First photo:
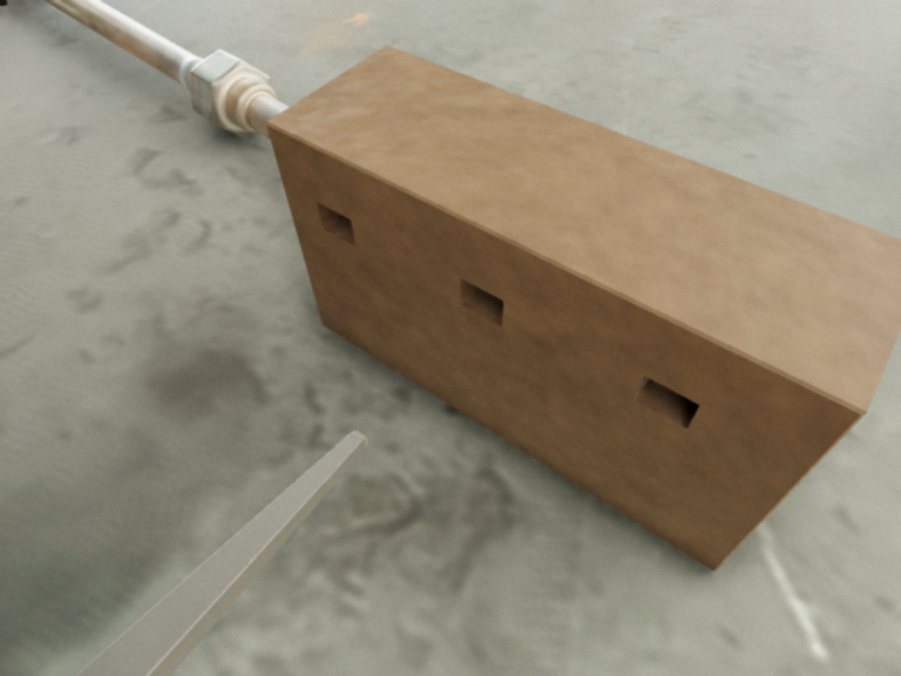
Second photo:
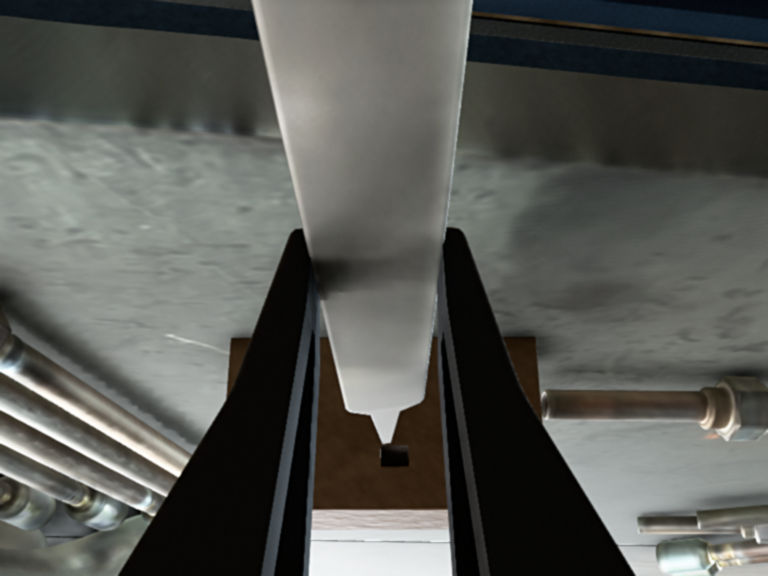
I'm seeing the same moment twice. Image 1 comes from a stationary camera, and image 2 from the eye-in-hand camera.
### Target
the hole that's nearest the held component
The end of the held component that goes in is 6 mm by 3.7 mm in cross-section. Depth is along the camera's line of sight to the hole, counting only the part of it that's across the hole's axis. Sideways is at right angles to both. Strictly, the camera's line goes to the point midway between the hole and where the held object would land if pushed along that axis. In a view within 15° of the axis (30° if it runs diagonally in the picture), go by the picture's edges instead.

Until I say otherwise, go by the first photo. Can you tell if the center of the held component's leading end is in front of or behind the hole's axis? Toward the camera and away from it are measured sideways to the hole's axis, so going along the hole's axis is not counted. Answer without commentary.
In front
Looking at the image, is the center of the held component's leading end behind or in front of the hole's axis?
In front
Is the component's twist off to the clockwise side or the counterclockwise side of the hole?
counterclockwise
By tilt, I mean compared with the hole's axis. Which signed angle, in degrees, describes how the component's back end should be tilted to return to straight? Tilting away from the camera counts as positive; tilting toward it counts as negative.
+4.9°
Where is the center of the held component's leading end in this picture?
(362, 436)
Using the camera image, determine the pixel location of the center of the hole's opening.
(481, 302)
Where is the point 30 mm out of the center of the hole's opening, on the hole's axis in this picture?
(382, 407)
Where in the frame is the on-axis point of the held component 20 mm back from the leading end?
(269, 531)
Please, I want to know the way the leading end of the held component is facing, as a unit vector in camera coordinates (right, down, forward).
[0.59, -0.59, 0.56]
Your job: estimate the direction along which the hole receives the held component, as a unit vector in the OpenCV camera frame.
[0.60, -0.64, 0.48]
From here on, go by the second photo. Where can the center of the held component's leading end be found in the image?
(386, 440)
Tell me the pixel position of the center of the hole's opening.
(394, 455)
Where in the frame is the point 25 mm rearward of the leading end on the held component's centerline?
(385, 424)
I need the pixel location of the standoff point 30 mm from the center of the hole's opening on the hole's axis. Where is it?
(395, 432)
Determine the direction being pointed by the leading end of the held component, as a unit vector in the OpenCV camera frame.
[0.01, 0.35, 0.94]
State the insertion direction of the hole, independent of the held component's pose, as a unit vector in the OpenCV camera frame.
[0.00, 0.43, 0.90]
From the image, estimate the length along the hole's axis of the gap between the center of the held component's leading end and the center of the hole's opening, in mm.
38 mm
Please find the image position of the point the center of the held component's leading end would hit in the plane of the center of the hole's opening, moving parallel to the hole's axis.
(385, 468)
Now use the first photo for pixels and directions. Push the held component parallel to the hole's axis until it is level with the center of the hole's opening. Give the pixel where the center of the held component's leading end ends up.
(495, 293)
